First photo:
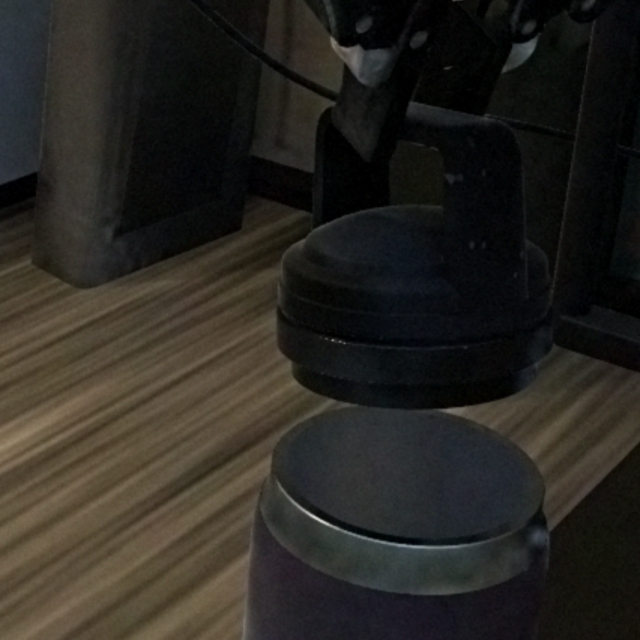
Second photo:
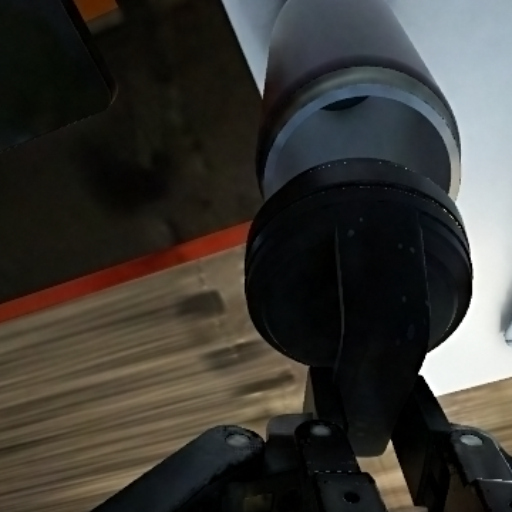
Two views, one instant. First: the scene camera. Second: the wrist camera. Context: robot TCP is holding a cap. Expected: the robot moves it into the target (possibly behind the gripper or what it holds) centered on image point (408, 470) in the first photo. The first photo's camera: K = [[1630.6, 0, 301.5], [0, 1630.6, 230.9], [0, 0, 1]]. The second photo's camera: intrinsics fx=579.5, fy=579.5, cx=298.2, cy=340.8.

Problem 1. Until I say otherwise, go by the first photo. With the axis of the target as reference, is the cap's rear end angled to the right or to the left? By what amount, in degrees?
left, 6°
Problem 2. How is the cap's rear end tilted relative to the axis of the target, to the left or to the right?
left
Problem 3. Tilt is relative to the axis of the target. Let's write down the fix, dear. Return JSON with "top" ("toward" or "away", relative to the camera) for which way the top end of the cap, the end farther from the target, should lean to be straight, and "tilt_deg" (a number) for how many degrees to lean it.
{"top": "toward", "tilt_deg": 8}
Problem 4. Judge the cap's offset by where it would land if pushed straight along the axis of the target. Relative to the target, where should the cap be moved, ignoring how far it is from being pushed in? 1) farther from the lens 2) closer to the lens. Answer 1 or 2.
2
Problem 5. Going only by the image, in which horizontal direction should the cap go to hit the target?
Rightward
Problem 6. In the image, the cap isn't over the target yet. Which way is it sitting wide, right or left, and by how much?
Left, 2 mm
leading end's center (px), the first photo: (413, 367)
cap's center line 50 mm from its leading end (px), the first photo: (414, 194)
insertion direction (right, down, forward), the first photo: [-0.08, 0.92, 0.38]
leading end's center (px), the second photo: (353, 241)
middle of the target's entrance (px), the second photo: (361, 187)
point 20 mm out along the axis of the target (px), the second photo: (366, 211)
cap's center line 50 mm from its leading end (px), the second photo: (361, 347)
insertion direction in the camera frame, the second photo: [0.00, -0.65, 0.76]
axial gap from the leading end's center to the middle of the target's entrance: 28 mm
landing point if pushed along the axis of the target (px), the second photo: (348, 205)
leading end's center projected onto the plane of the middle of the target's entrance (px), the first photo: (403, 454)
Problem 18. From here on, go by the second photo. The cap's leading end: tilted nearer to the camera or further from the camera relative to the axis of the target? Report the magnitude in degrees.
nearer, 10°
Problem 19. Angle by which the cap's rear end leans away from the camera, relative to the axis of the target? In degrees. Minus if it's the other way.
10
